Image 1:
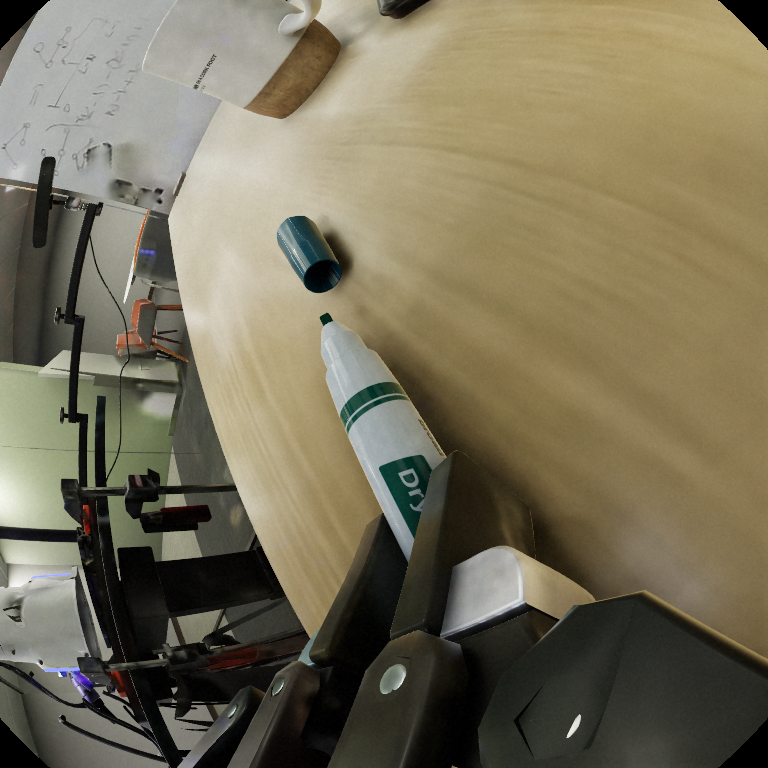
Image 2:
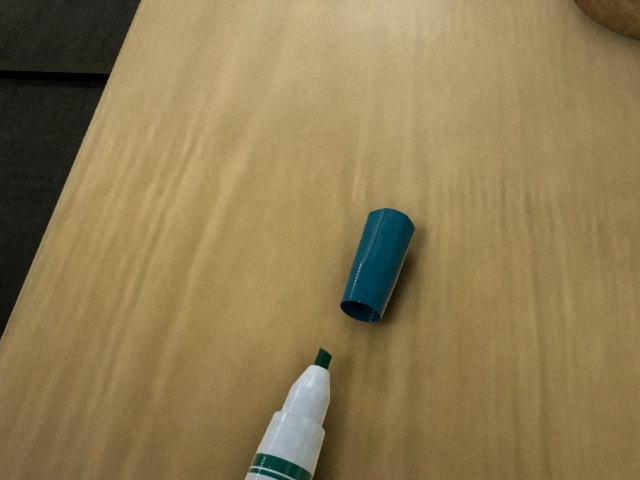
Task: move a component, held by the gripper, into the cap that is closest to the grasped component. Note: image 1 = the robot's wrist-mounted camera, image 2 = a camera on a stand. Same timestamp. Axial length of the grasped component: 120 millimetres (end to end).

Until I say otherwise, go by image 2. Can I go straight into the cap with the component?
Not yet. Move the component 6.1 mm right. Then push it straight in.
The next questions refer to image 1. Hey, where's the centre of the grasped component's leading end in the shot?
(324, 316)
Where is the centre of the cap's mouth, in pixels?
(322, 276)
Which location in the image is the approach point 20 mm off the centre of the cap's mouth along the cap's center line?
(344, 311)
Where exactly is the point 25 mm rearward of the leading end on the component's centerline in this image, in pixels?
(354, 372)
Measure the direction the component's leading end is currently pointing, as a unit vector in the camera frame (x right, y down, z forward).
[-0.43, -0.72, 0.54]
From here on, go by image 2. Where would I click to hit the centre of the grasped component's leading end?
(326, 348)
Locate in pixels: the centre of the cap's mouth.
(360, 311)
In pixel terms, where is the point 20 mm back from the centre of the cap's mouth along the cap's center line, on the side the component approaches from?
(340, 368)
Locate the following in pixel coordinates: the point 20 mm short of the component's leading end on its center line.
(303, 408)
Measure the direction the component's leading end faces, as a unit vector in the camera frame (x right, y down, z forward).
[0.33, -0.80, 0.50]
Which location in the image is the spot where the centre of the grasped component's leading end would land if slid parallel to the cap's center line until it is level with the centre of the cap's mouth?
(342, 304)
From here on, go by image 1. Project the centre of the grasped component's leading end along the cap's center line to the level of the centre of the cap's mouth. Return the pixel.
(310, 288)
